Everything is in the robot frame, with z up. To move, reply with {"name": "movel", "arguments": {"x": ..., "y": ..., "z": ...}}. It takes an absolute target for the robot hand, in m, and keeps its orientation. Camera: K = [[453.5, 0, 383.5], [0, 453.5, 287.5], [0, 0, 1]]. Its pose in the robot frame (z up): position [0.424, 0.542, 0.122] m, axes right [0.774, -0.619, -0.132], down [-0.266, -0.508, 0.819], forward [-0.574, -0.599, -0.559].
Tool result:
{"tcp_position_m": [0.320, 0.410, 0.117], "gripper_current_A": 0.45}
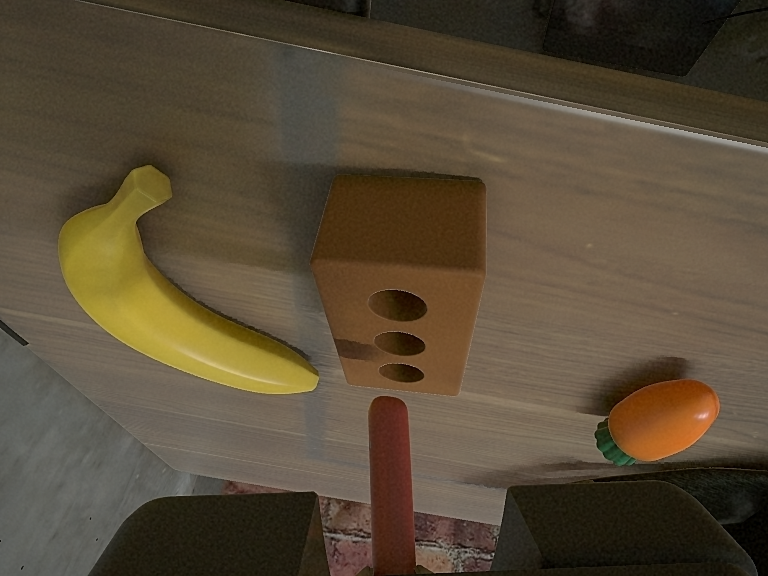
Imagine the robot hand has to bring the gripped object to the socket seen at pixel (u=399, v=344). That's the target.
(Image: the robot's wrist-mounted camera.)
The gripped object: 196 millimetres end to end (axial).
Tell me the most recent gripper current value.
0.45 A
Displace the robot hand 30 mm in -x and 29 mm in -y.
{"name": "movel", "arguments": {"x": 0.290, "y": 0.381, "z": 0.117}}
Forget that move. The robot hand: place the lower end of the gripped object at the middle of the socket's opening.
{"name": "movel", "arguments": {"x": 0.328, "y": 0.416, "z": 0.098}}
